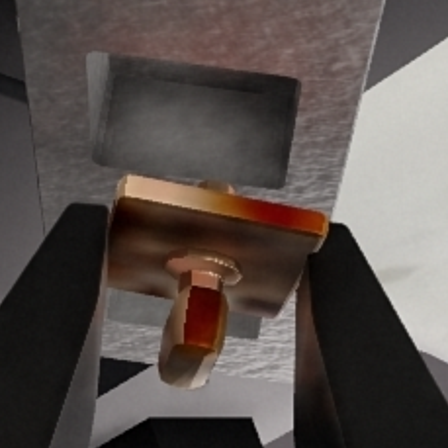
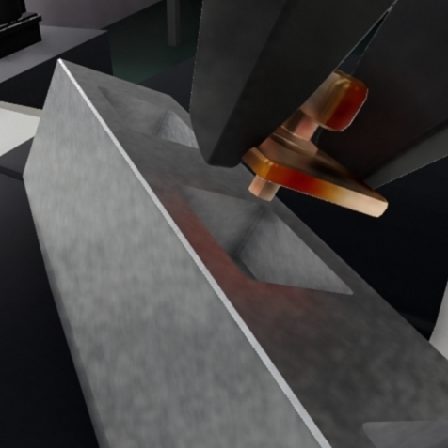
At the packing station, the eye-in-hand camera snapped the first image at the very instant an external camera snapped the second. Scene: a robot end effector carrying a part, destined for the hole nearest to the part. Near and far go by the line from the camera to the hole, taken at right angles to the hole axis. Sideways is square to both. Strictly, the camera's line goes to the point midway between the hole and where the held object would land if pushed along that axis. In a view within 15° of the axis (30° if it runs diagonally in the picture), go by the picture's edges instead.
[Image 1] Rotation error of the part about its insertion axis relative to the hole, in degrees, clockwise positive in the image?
+7
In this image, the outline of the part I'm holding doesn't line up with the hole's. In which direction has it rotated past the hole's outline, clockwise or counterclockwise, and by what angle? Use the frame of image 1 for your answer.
Clockwise, 7°.
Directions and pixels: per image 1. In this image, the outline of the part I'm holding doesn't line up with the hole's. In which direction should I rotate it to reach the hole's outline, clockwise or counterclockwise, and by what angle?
Counterclockwise, 7°.
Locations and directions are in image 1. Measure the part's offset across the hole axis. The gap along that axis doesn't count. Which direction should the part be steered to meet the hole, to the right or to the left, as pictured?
It should be steered to the left.
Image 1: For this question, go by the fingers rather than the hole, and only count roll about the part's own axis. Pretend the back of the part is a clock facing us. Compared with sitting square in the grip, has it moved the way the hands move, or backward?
It has moved the way the hands move, 6°.
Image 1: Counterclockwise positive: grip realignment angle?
+6°
